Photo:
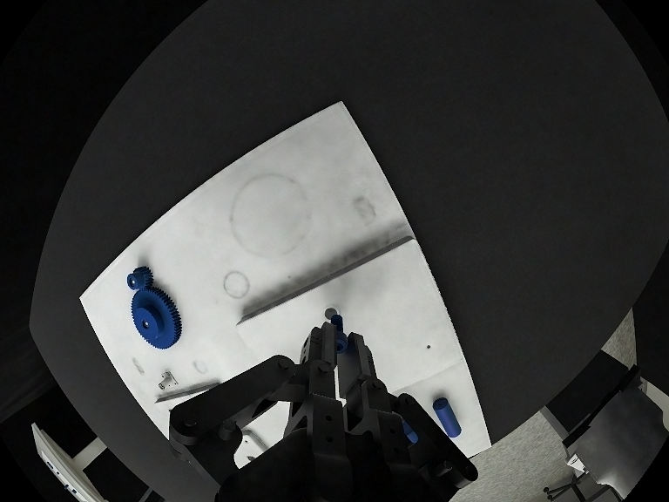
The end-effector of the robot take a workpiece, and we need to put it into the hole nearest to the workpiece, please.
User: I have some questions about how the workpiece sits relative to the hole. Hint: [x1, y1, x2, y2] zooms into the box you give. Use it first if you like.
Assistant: [290, 280, 390, 380]
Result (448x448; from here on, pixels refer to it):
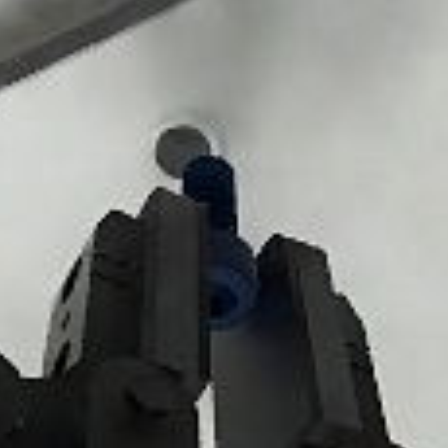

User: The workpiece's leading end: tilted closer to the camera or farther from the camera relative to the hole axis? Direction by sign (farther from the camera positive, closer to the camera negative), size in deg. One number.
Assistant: -14

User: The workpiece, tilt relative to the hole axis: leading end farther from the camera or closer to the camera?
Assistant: Closer

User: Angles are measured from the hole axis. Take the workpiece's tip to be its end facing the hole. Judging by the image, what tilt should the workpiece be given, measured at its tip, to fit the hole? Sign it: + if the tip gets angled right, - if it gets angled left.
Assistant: 7°

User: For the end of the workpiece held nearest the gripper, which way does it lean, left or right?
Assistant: right
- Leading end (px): [208, 174]
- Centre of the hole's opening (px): [182, 152]
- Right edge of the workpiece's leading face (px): [234, 177]
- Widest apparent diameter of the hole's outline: 57 px
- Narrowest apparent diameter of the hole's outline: 52 px
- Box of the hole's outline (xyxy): [154, 126, 211, 178]
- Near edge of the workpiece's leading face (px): [213, 153]
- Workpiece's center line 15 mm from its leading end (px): [209, 238]
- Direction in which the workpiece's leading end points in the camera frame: [0.00, -0.39, 0.92]
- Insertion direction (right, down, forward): [0.08, -0.14, 0.99]
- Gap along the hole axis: 7.1 mm
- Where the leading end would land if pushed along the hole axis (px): [211, 157]
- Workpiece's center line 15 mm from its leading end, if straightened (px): [200, 215]
